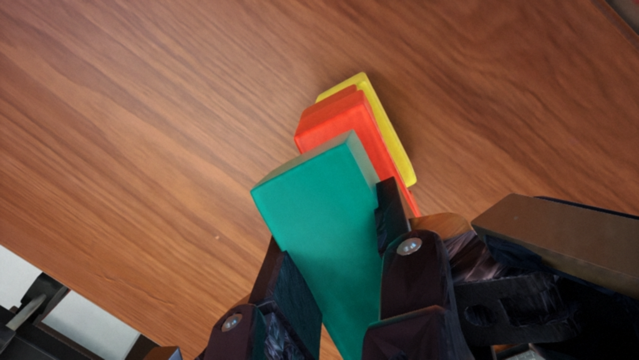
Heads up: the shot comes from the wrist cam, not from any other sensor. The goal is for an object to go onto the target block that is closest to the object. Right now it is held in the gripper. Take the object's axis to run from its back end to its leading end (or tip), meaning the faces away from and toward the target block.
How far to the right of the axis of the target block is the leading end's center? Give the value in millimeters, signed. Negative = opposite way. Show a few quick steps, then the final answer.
Leading end at (355, 228), target block at (362, 190)
Gap along the axis ≈ 23.9 mm
Pushed straight on, it lands at (355, 198)
Its miss has a component of 7.0 px left
Scale that way ≈ 2.67 px/mm
Offset = 7.0 / 2.67 = 2.6 mm
Answer: -2.6
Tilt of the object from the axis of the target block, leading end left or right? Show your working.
Leading end at (355, 228)
20 mm back along its center line: (351, 253)
If it were straight, that would be at (356, 262)
The difference has a component of 4.2 px left
At about 3.56 px/mm, that's 4.2 / 3.56 = 1.2 mm
Its back end leans asin(1.2 / 20) = 3° that way, so its leading end points right
Answer: Right
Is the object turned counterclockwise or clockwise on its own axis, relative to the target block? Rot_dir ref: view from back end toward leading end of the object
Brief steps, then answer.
Across its leading end, its midline runs from (317, 246) to (396, 210)
Matched to the target block, that would run from (316, 244) to (397, 211)
So it's rolled about 2° counterclockwise
Answer: Counterclockwise
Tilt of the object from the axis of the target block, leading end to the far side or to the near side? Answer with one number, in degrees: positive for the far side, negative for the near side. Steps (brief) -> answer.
If it were straight, the object would be seen about 28° from end-on
It's seen about 21° from end-on
Its back end leans 28 - 21 = 7° to the near side, so its leading end points to the far side
Answer: 7
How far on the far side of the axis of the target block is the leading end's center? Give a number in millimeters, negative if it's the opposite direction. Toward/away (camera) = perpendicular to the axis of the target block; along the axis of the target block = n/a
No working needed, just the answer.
3.0
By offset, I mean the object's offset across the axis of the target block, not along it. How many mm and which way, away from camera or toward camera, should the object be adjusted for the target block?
3.0 mm toward the camera.
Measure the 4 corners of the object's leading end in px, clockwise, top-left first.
(274, 167), (353, 127), (436, 288), (357, 319)
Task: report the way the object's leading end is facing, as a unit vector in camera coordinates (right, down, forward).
[0.14, -0.24, 0.96]
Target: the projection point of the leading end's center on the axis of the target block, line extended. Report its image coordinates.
(363, 220)
